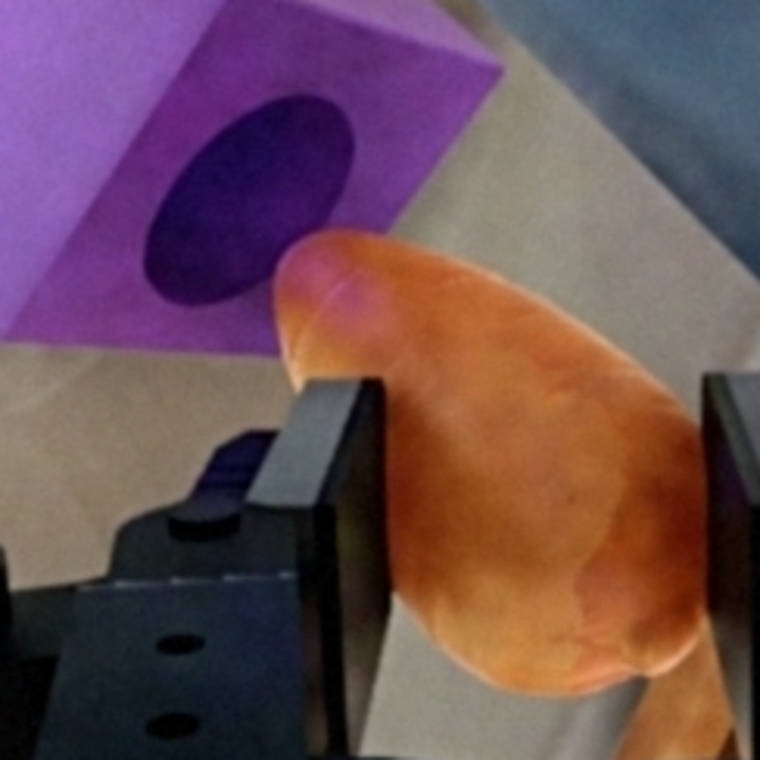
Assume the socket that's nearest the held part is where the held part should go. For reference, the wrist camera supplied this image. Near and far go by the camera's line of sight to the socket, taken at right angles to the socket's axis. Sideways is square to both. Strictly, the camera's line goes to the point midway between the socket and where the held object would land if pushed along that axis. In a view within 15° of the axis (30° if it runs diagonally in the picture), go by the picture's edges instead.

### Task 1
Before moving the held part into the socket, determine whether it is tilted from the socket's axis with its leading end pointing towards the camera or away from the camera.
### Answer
Away

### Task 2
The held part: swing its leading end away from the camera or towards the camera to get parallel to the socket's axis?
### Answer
Towards

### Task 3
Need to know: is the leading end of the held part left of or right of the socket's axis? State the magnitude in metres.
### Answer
0.000 m

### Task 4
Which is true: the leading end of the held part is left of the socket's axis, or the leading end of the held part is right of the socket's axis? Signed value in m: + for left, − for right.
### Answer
0.000

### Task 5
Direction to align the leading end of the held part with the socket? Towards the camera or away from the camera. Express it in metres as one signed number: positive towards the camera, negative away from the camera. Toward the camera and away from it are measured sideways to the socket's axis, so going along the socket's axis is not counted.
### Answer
0.011

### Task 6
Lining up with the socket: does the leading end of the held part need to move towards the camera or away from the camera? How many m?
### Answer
Towards, 0.011 m

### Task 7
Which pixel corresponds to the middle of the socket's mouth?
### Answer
(253, 203)

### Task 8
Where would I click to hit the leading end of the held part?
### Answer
(304, 251)

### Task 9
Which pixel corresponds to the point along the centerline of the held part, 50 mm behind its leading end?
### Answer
(611, 577)

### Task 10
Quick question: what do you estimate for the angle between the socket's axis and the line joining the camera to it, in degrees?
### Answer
58.6°

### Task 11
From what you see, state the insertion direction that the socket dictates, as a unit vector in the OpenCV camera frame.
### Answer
[-0.59, -0.64, 0.49]

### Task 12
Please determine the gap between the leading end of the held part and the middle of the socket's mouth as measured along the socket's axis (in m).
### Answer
0.002 m

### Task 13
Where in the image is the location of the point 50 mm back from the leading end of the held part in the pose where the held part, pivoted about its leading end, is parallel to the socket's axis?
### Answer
(630, 596)

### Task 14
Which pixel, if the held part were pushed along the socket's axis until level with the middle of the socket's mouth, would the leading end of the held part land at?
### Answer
(295, 241)
